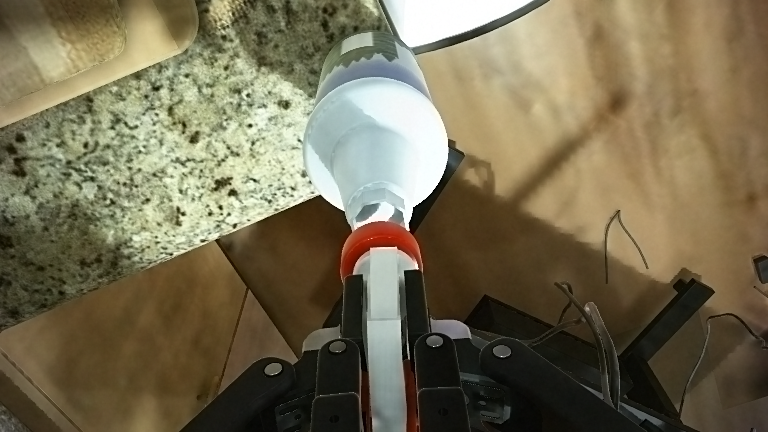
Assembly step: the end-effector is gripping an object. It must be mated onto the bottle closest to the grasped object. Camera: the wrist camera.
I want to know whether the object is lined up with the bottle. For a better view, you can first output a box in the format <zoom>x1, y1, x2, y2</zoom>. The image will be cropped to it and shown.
<zoom>230, 122, 540, 432</zoom>
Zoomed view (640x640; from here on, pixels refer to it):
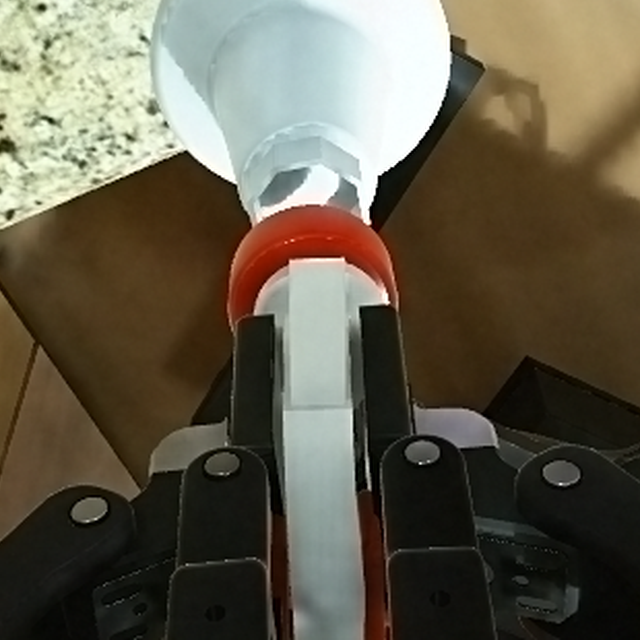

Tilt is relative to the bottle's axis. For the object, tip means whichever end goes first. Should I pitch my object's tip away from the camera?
No.

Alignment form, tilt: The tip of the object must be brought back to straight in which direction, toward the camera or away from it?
The tip must be brought back 8° toward the camera.

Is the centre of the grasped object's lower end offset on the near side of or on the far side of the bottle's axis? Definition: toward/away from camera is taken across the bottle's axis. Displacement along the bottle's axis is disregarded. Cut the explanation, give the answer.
far side

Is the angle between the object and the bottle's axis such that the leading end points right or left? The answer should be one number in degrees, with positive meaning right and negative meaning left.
0
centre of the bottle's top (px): (308, 213)
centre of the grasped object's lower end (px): (311, 280)
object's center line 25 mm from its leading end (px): (314, 335)
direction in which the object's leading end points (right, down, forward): [-0.03, -0.35, 0.94]
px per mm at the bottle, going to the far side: 4.0
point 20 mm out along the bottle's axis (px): (311, 261)
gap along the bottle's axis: 23.7 mm
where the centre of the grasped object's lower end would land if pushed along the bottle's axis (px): (308, 222)
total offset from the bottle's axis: 2.2 mm
